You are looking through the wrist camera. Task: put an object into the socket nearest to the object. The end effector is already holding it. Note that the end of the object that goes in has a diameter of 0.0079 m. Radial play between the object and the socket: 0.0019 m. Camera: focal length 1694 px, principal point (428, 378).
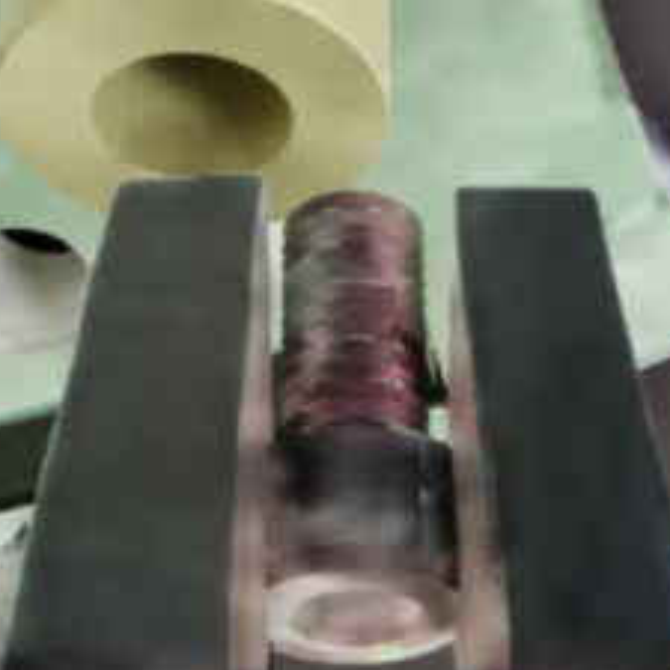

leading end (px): (352, 234)
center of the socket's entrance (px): (193, 119)
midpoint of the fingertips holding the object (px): (349, 341)
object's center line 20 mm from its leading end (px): (356, 554)
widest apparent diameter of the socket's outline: 204 px
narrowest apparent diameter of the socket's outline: 126 px
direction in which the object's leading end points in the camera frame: [-0.03, -0.85, 0.53]
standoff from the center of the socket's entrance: 8 mm
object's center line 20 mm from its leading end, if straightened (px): (354, 560)
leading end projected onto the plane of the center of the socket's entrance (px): (352, 121)
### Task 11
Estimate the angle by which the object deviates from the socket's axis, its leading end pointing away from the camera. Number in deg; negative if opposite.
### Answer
2
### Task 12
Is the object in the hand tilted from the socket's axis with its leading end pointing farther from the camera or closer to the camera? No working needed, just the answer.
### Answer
farther
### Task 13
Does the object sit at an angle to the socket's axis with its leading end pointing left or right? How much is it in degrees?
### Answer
0 deg
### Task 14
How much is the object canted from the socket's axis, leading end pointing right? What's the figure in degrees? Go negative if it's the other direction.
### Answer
0
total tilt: 2 deg
